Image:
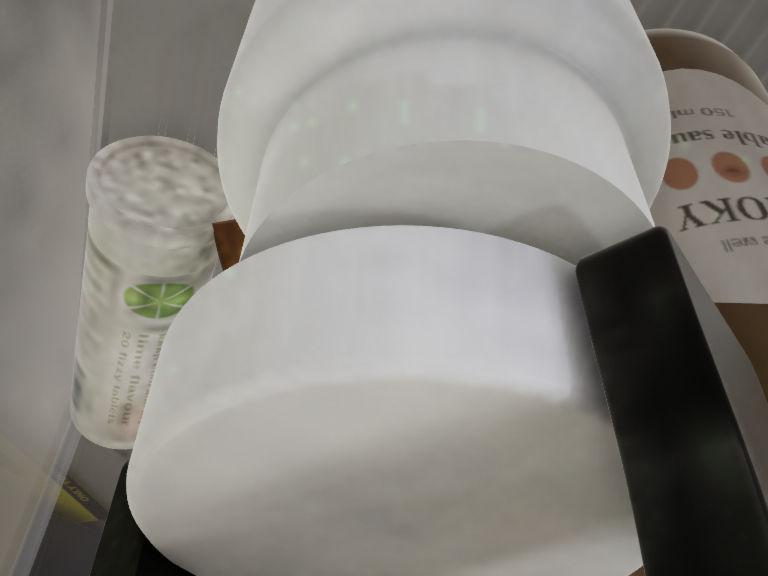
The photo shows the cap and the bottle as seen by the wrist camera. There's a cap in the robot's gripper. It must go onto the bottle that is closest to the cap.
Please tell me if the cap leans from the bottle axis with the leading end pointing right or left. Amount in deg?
Right, 0.3°
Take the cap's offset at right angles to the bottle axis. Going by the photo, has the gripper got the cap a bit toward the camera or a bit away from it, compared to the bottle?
A bit away from the camera, 6.6 mm.
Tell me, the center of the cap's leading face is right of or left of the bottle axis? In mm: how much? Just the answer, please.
Left, 4.4 mm
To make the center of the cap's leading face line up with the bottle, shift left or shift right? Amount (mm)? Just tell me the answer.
Right, 4.4 mm
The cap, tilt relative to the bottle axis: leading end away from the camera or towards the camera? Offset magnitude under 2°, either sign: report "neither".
Towards
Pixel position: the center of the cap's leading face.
(404, 400)
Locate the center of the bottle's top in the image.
(448, 321)
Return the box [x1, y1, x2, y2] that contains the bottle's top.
[234, 140, 668, 442]
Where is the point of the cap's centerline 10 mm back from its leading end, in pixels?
(403, 494)
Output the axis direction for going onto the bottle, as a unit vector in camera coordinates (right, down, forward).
[0.02, -0.70, 0.71]
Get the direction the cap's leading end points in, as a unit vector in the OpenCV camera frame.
[0.02, -0.73, 0.68]
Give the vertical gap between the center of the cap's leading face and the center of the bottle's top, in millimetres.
4.2 mm
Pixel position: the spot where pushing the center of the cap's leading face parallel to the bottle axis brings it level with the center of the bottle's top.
(404, 367)
